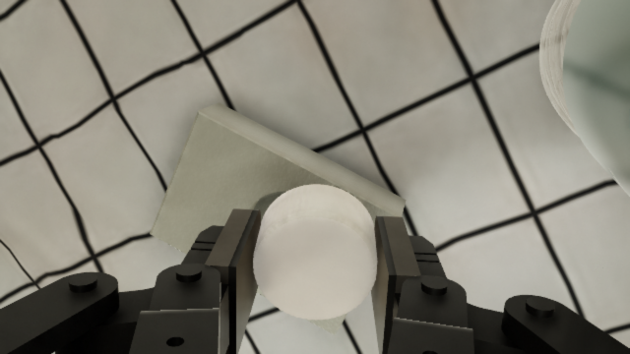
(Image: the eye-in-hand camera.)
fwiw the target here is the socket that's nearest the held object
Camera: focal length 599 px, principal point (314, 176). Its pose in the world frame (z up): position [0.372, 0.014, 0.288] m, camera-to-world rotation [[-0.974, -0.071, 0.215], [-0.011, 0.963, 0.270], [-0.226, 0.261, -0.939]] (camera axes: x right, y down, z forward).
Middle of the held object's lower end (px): (317, 237)
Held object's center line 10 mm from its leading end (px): (315, 255)
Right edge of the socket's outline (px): (337, 243)
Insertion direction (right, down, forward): [0.23, -0.26, 0.94]
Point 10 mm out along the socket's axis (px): (279, 250)
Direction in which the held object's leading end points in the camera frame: [0.04, -0.37, 0.93]
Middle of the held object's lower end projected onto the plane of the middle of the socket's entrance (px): (336, 206)

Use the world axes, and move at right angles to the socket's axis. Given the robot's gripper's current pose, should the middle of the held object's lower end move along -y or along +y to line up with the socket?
+y

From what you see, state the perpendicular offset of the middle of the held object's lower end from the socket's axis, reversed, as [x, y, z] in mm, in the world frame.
[15.8, 12.5, 0.0]

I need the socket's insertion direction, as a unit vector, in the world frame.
[0.00, 0.00, -1.00]

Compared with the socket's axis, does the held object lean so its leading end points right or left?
Left

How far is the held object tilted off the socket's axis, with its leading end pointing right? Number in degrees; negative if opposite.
-11

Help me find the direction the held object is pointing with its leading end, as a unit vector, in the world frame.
[0.19, -0.10, -0.98]

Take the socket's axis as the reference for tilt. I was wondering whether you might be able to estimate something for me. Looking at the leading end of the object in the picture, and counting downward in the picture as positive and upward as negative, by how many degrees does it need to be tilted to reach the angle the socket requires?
+6°

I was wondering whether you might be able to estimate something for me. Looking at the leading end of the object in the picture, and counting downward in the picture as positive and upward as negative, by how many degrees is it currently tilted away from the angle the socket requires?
-6°

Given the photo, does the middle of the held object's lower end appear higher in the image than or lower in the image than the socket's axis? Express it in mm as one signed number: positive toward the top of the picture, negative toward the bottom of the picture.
12

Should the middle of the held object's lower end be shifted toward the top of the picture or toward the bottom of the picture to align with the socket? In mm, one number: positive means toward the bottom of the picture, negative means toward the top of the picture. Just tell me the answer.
12
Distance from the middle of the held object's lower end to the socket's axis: 20 mm
